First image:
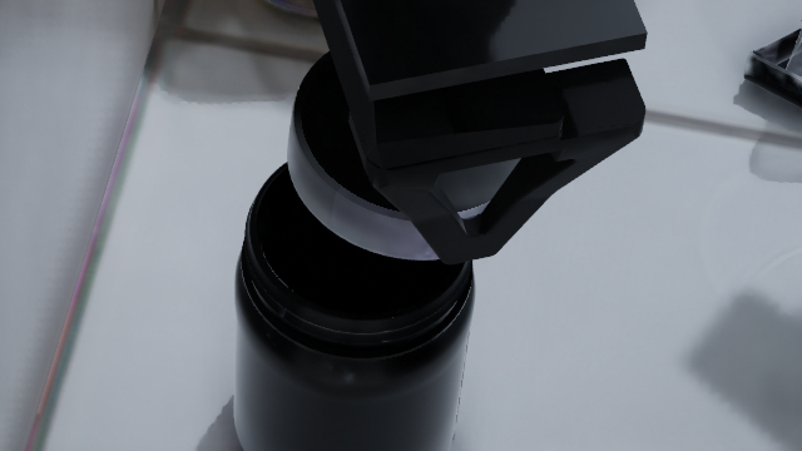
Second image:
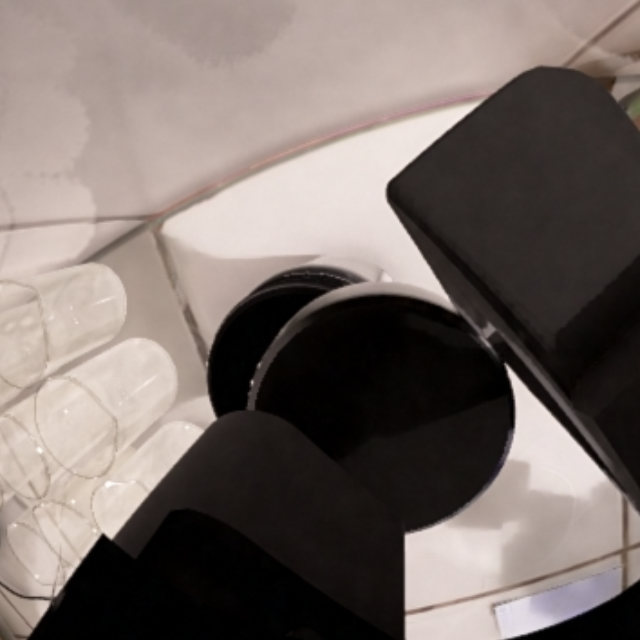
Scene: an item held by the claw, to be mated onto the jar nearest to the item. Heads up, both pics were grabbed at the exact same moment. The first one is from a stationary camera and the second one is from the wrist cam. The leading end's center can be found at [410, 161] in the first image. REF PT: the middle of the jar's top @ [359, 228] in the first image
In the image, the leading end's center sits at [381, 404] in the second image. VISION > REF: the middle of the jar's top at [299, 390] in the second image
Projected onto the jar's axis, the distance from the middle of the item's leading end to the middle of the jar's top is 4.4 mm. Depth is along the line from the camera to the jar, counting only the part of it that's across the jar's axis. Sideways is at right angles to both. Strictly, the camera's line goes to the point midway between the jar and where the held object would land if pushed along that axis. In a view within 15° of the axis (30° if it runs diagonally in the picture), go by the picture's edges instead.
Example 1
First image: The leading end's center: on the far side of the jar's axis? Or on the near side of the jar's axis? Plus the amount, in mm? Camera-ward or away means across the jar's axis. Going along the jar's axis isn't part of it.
19.8 mm to the far side

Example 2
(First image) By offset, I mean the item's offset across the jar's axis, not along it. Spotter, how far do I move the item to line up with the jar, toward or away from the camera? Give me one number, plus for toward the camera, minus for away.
+19.8 mm

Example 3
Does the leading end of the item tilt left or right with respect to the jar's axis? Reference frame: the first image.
left

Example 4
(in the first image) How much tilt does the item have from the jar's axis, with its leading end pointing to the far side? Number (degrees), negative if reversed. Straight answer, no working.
-2

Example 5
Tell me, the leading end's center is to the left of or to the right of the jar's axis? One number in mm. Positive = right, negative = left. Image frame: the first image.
11.4

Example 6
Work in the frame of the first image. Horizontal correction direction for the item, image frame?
left
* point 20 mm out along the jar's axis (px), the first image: [363, 182]
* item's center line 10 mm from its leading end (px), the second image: [381, 421]
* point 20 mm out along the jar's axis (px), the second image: [282, 421]
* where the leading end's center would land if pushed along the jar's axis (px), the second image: [381, 398]
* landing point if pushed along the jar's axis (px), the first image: [409, 171]

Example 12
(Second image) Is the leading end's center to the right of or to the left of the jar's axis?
right
